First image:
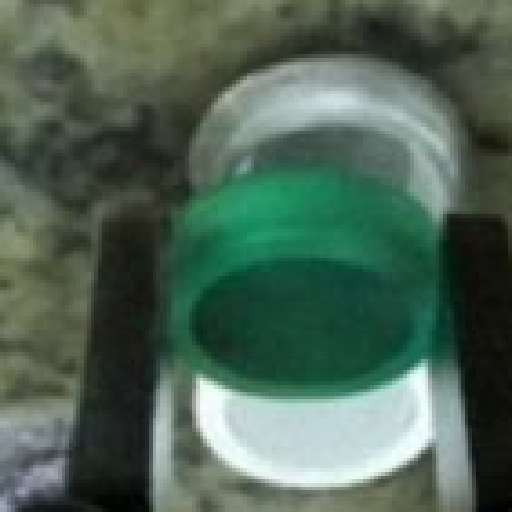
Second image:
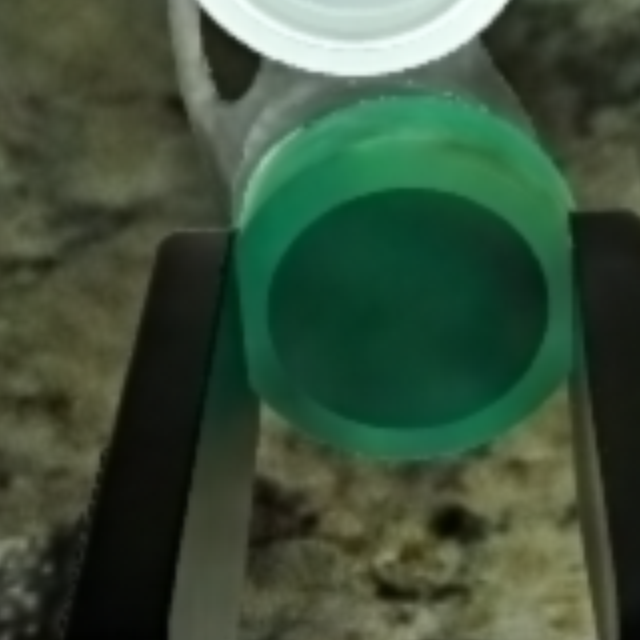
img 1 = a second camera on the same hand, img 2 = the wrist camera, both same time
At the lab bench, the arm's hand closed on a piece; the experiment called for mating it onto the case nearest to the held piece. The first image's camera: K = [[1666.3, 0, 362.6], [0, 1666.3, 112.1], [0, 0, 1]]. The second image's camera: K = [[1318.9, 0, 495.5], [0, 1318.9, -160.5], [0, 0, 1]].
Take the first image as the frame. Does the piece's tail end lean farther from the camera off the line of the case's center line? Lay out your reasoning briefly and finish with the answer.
If it were straight, the piece would be seen about 46° from end-on
It's seen about 53° from end-on
Its tail end leans 53 - 46 = 7° farther from the camera, so its leading end points closer to the camera
=> Yes

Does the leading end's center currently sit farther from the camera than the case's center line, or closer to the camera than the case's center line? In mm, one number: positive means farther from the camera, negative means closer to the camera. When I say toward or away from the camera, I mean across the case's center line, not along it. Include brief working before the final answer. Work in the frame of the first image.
The first image: leading end at [302, 255], case at [334, 208]
The second image: leading end at [409, 249], case at [373, 220]
Let g be the gap along the axis, d the offset away from the first image's camera, and s the offset to the right in the first image
s ≈ -3.7 mm
In the first image it looks 4.9 mm out along the axis: 0.7 g + 0.71 d + 0.01 s = 4.9
In the second image it looks 2.3 mm out along the axis: 0.63 g - 0.76 d + 0.15 s = 2.3
Solving: g = 5.9 mm, d = 1.1 mm
=> 1.1

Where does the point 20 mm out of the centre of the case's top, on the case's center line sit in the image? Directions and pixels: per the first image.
[342, 347]

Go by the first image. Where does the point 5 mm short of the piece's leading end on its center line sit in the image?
[302, 293]

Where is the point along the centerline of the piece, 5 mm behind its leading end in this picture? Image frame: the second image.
[409, 282]

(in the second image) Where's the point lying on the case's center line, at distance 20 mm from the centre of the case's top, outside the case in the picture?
[361, 383]

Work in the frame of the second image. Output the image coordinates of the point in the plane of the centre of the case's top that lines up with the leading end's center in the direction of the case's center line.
[411, 207]

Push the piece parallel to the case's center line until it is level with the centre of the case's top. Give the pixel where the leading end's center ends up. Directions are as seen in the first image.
[301, 217]

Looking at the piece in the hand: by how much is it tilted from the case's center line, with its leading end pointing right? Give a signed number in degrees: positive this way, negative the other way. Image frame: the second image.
-1
